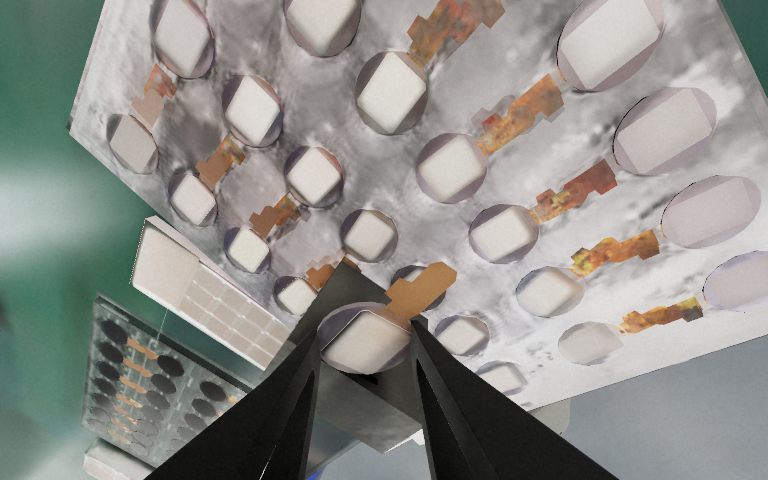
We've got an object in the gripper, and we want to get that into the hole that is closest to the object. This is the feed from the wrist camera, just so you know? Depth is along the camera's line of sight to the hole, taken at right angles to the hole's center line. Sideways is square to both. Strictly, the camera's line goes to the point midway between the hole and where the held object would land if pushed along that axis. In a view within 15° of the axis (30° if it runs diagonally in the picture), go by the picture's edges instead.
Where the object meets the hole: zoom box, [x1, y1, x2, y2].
[290, 190, 580, 480]
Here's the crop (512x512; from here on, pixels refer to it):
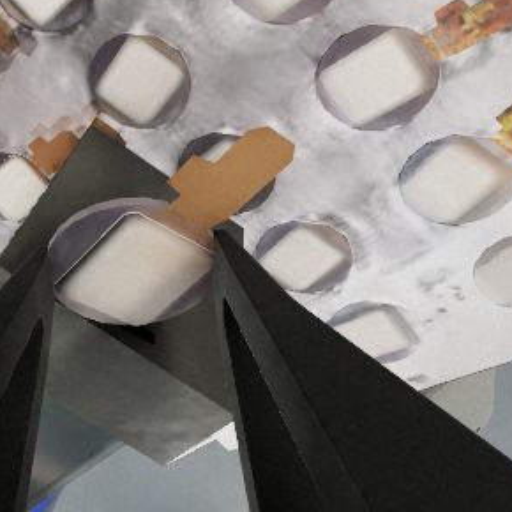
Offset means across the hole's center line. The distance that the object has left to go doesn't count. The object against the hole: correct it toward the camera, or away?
away
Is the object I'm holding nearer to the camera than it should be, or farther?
It's nearer than it should be.
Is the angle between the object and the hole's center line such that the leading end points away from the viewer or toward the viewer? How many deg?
3 degrees toward
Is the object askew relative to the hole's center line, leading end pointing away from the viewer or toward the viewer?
toward
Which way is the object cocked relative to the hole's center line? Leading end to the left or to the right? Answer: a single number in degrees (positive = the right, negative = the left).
-1
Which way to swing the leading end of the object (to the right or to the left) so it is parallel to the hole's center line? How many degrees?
1 degree right
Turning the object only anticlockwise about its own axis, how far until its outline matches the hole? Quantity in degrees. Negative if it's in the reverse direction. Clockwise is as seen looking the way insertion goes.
-14
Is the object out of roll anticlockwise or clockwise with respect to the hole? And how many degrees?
14 degrees anticlockwise
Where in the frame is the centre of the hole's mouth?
[95, 303]
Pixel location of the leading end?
[86, 313]
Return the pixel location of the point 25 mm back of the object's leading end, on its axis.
[143, 258]
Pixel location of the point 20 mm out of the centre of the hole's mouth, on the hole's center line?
[131, 265]
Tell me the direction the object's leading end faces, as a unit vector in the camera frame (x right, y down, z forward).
[-0.60, 0.71, 0.38]
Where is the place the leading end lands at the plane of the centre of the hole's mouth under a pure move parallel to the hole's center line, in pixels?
[70, 331]
